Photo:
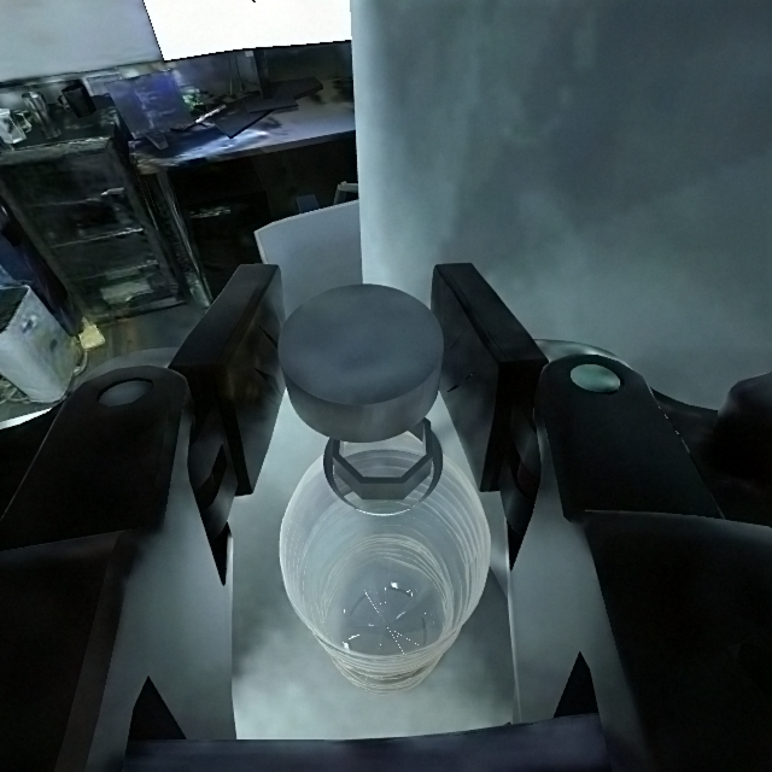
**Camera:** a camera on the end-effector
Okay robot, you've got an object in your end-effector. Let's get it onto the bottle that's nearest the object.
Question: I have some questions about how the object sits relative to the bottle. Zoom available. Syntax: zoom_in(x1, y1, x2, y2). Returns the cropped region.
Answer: zoom_in(160, 220, 440, 500)
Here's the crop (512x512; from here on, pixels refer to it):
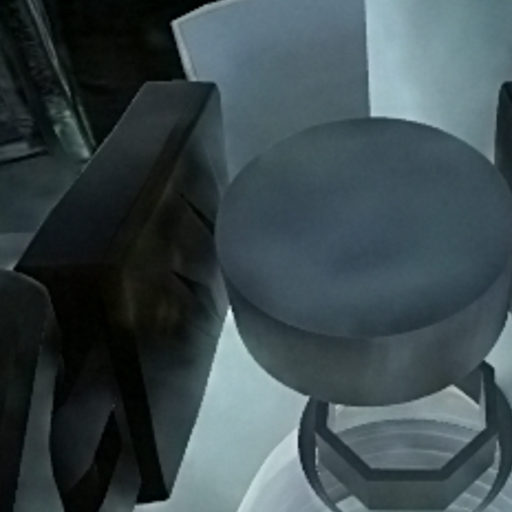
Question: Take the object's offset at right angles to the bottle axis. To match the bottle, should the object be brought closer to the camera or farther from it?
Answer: Closer
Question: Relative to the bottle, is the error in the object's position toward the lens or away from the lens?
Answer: Away from the lens
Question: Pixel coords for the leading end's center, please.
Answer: [372, 289]
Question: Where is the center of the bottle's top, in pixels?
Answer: [406, 398]
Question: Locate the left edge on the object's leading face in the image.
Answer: [233, 295]
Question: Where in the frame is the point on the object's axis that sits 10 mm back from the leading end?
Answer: [367, 221]
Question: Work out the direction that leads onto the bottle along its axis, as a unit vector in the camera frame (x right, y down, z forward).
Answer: [0.00, 0.62, 0.78]
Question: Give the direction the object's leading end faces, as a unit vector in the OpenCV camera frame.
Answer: [0.01, 0.61, 0.79]
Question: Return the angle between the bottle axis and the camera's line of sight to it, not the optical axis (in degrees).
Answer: 32
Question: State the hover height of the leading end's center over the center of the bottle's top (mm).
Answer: 18.3
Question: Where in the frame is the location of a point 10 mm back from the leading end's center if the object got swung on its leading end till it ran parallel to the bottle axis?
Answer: [367, 220]
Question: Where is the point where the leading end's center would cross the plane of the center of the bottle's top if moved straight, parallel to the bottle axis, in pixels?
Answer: [378, 387]
